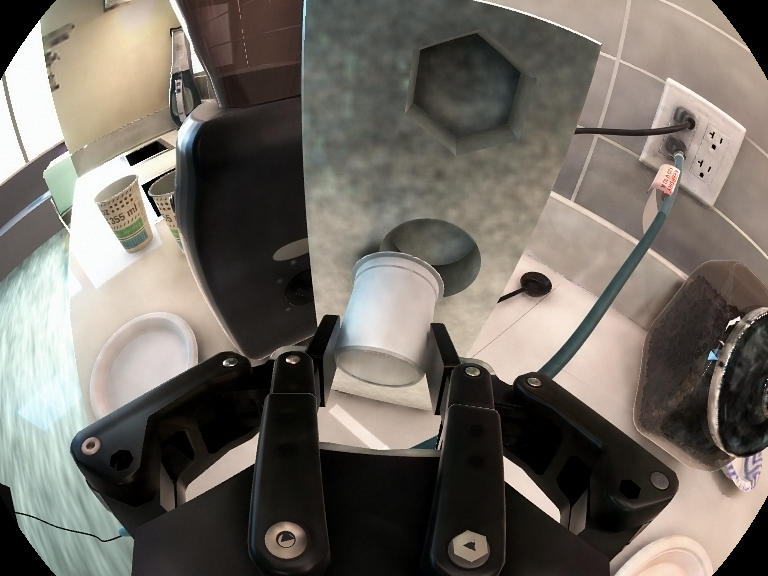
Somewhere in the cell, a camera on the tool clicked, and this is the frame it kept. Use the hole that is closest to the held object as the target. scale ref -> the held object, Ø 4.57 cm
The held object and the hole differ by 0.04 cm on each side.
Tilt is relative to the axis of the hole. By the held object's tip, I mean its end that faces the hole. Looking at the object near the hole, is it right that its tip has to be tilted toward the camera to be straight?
No

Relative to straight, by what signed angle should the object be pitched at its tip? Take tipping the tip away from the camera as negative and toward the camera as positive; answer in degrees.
-6°

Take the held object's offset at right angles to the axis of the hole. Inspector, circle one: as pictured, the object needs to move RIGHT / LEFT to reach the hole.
Right

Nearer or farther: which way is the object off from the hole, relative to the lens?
Farther

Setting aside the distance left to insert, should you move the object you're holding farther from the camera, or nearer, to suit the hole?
Nearer

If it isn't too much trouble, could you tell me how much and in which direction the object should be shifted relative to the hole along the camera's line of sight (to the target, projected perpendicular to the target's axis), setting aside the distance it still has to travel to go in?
15.9 mm toward the camera
